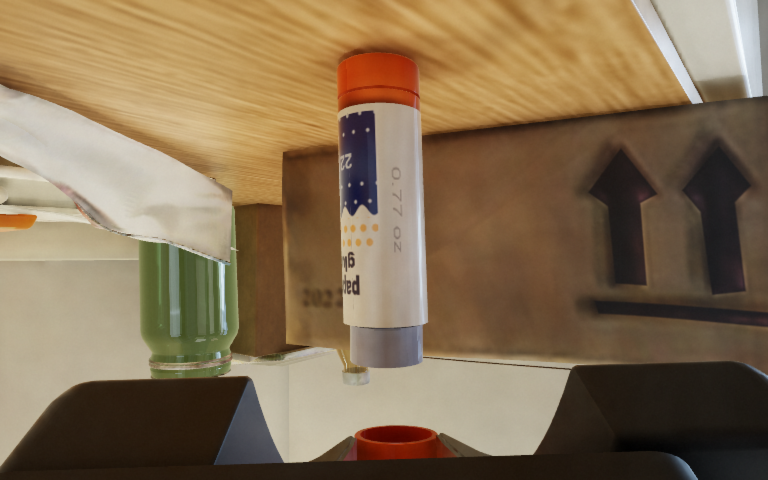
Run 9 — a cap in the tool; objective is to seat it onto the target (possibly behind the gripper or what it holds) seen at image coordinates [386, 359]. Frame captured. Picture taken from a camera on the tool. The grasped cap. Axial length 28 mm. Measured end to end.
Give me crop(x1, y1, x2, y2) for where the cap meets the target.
crop(320, 300, 490, 470)
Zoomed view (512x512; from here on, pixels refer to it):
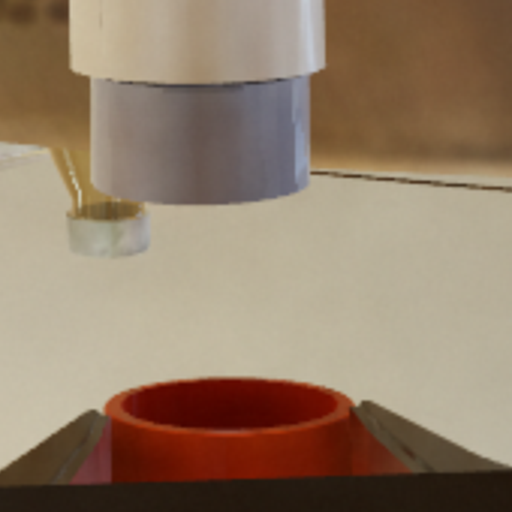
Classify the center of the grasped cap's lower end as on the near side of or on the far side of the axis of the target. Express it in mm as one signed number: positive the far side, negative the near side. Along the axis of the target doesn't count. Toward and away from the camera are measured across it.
10.4
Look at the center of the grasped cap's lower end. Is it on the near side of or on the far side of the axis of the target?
Far side
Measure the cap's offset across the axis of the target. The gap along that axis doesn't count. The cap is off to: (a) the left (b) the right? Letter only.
b
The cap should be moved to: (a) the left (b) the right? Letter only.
a
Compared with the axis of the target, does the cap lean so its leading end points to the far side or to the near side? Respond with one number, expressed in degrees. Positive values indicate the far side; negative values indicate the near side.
8
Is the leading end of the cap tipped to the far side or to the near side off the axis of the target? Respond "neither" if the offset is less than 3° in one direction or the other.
Far side
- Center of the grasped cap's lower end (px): (229, 402)
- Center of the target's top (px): (200, 180)
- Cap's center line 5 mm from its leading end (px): (230, 452)
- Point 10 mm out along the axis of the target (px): (202, 281)
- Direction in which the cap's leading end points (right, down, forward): [-0.01, -0.99, 0.17]
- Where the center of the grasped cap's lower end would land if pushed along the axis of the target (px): (226, 159)
